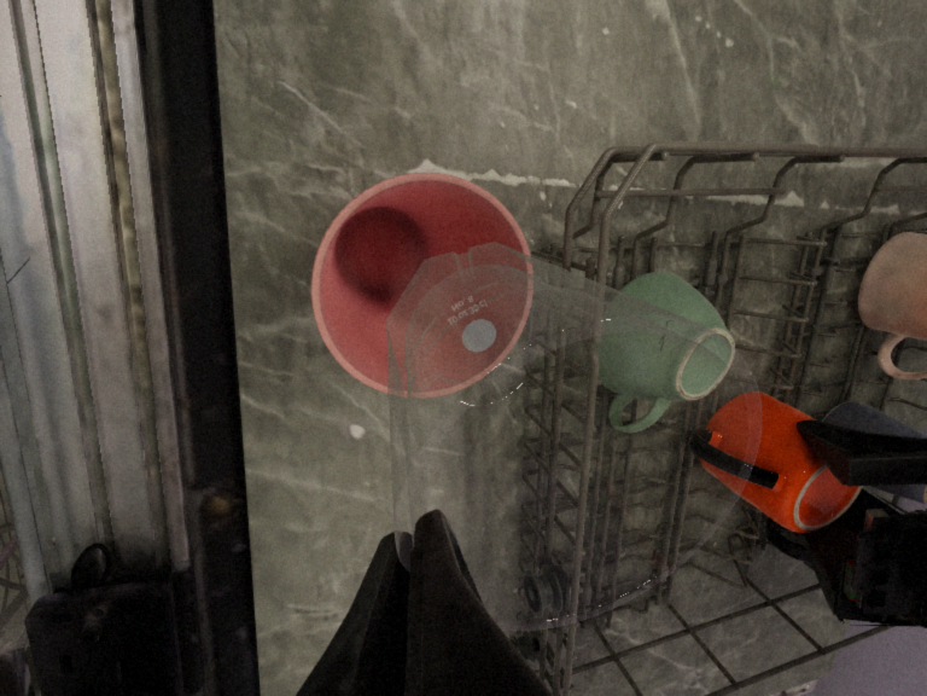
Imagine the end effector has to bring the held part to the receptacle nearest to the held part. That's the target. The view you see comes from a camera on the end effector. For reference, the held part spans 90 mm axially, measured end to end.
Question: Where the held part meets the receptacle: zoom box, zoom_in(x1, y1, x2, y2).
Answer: zoom_in(230, 30, 720, 520)
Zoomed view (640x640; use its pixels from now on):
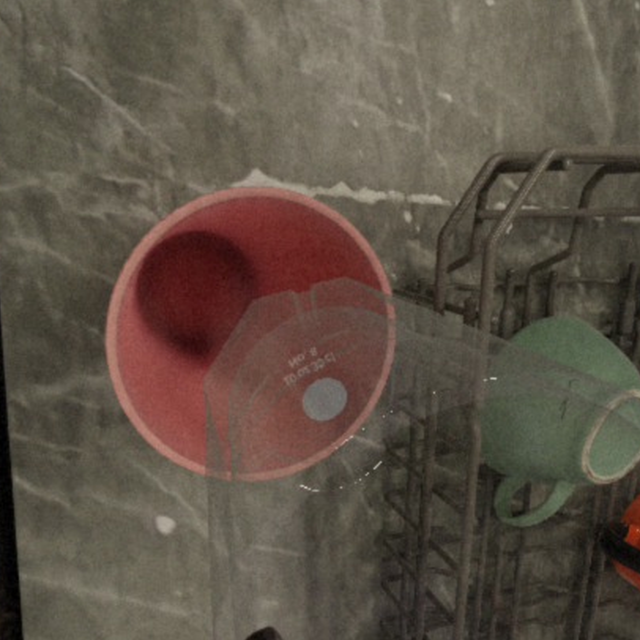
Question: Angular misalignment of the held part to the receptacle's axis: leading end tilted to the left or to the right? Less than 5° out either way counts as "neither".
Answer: neither
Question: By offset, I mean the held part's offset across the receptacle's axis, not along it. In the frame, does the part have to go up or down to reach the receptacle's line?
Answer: It has to go up in the frame.
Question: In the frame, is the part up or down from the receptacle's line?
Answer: It's down from the line in the frame.
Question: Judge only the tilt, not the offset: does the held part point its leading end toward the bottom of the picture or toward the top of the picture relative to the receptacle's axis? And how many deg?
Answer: 8° up
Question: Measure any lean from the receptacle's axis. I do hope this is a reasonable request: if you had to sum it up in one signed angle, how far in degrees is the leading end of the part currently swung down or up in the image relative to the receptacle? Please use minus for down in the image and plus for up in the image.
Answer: +8°
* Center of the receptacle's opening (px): [261, 344]
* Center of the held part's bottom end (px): [318, 390]
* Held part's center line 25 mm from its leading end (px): [346, 430]
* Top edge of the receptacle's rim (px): [257, 196]
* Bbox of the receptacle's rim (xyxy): [116, 197, 387, 473]
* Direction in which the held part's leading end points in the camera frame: [-0.26, -0.43, 0.86]
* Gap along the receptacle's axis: 15.3 mm
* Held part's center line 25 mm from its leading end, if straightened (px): [351, 417]
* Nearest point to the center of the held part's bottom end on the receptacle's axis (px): [274, 355]
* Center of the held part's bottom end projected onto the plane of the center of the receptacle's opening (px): [301, 377]
